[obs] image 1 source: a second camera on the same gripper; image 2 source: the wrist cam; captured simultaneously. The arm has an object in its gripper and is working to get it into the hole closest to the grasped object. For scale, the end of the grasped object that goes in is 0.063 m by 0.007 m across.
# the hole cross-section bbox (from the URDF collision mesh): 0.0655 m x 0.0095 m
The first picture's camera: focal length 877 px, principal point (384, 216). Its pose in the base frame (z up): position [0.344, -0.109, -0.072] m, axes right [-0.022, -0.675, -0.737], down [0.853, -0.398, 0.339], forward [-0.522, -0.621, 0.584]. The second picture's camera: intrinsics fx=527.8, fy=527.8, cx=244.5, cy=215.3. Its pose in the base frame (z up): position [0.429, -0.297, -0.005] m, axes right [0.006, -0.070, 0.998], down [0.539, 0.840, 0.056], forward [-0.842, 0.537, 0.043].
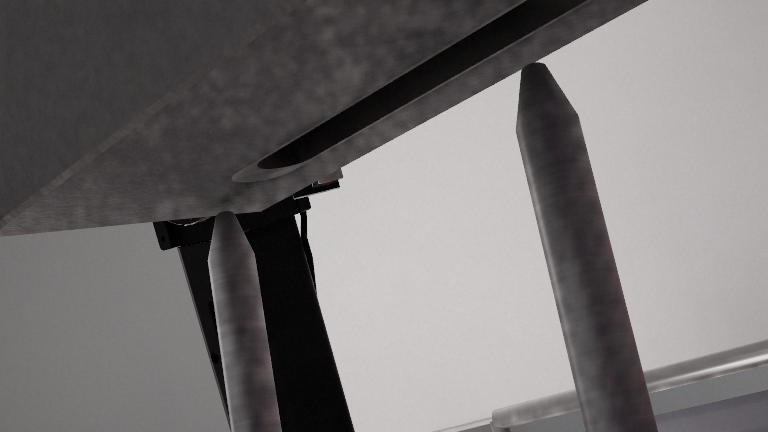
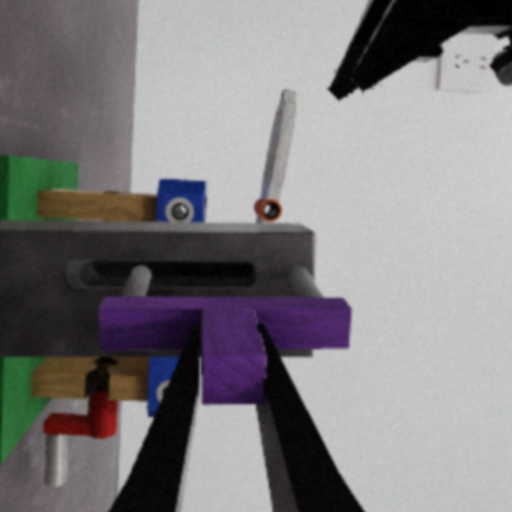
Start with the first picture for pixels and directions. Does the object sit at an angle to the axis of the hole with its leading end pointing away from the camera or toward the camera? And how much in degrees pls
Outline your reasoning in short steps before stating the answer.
If it were straight, the object would be seen about 76° from end-on
It's seen about 72° from end-on
Its back end leans 76 - 72 = 4° toward the camera, so its leading end points away from the camera
=> 4° away

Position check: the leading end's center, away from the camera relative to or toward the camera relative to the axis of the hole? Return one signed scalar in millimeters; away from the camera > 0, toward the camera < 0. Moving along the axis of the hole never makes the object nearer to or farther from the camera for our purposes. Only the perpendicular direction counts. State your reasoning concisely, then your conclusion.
Leading end at (355, 150), hole at (447, 65)
Gap along the axis ≈ 2.9 mm
Pushed straight in, it lands at (349, 130)
Its miss has a component of 29.4 px away from the camera
Scale that way ≈ 2.25 px/mm
Offset = 29.4 / 2.25 = 13.1 mm
=> 13.1

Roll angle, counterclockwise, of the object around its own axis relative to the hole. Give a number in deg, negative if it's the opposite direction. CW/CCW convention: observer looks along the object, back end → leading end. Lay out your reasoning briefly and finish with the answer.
Across its leading end, its midline runs from (217, 216) to (546, 59)
Matched to the hole, that would run from (219, 216) to (544, 59)
So it's rolled about 1° clockwise
=> -1

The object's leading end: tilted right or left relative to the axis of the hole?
right

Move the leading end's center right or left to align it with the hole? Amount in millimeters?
14.1 mm right

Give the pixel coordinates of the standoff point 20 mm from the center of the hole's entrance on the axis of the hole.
(503, 226)

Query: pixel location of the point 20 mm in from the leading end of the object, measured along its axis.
(383, 298)

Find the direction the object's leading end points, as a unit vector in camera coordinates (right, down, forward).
[-0.18, -0.95, 0.23]

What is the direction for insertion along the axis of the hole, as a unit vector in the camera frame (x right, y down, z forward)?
[-0.31, -0.94, 0.16]

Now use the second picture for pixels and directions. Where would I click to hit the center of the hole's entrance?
(169, 274)

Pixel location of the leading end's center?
(220, 269)

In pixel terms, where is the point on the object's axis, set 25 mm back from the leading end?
(223, 293)

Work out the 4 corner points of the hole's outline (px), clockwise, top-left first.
(79, 260), (257, 262), (256, 287), (80, 286)

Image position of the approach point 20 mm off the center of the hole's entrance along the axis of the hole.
(162, 284)

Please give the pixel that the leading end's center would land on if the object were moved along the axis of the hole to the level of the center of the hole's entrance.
(220, 268)
